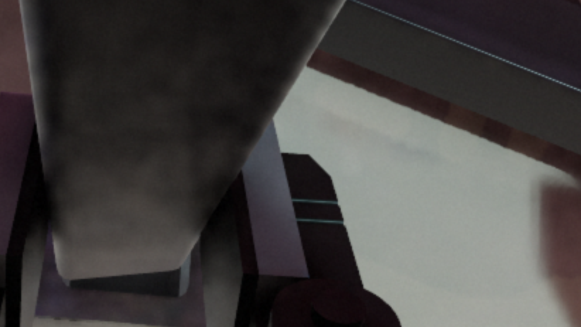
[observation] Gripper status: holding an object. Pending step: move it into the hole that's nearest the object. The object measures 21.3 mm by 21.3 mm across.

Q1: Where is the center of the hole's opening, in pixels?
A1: (129, 231)
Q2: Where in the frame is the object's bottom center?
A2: (116, 212)
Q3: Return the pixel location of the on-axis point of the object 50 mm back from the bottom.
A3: (129, 132)
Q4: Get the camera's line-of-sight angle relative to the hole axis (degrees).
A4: 15 degrees
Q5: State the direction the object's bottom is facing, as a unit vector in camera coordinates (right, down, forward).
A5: [-0.06, 0.24, 0.97]
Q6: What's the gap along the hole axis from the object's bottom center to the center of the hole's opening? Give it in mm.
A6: Can't tell exactly from nearly end-on: roughly 0 to 17 mm. A side view would help.
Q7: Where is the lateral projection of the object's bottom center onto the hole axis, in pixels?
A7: (130, 215)
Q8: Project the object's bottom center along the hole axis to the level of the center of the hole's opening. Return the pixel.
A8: (115, 228)
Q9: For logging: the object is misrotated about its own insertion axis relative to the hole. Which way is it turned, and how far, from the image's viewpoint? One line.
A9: counterclockwise 11 degrees
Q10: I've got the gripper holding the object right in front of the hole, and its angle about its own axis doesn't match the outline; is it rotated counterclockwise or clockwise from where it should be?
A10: It's rotated 11° counterclockwise from where it should be.
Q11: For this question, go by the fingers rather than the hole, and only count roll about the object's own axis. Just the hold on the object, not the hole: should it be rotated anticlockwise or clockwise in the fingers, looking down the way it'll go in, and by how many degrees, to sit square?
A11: Clockwise, 9°
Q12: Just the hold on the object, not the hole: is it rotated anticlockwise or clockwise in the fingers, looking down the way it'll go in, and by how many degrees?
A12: Anticlockwise, 9°
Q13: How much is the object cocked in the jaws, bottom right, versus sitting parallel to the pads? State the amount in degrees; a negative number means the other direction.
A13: 0
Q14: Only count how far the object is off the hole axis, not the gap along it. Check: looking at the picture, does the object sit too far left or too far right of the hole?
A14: Too far left
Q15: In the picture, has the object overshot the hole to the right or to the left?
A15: It has overshot to the left.
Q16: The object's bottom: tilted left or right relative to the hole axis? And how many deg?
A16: left, 1 degree
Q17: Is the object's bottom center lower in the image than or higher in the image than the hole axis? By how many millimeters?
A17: 0 mm
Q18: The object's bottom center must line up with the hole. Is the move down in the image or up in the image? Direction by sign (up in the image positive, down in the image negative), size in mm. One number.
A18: 0
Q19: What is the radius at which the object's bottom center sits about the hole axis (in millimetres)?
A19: 3 mm
